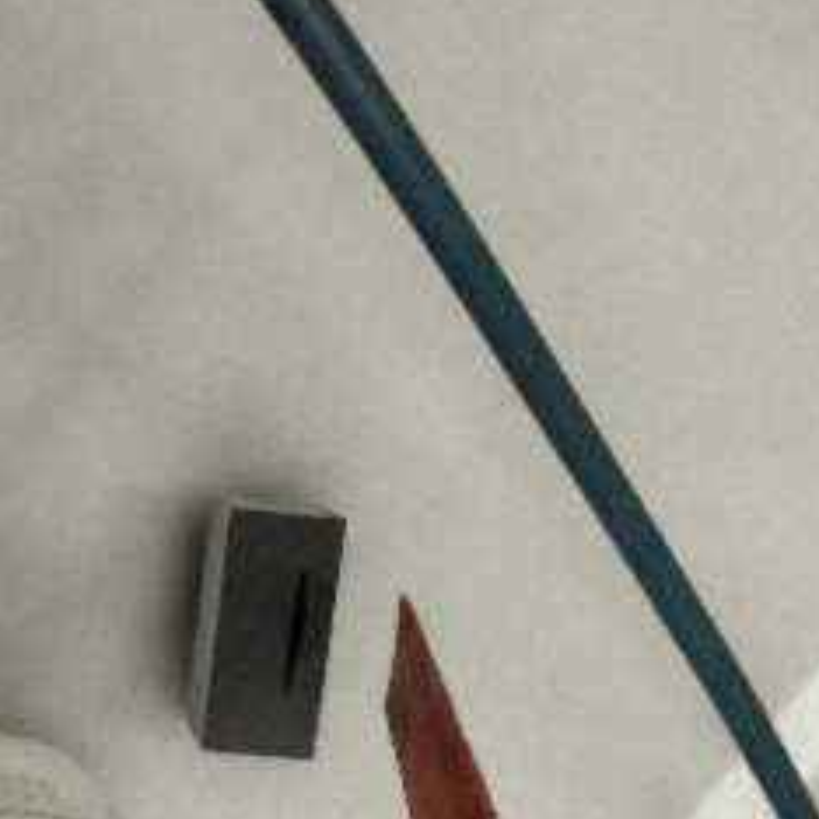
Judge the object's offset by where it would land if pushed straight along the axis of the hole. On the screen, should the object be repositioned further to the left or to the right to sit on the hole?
It should be repositioned further to the left.

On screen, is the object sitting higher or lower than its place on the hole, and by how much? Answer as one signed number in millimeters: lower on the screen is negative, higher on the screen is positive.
-3.3 mm

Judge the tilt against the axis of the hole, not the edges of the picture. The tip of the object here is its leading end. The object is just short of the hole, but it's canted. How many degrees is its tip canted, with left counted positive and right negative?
-9.9°

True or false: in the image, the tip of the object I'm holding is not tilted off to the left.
True
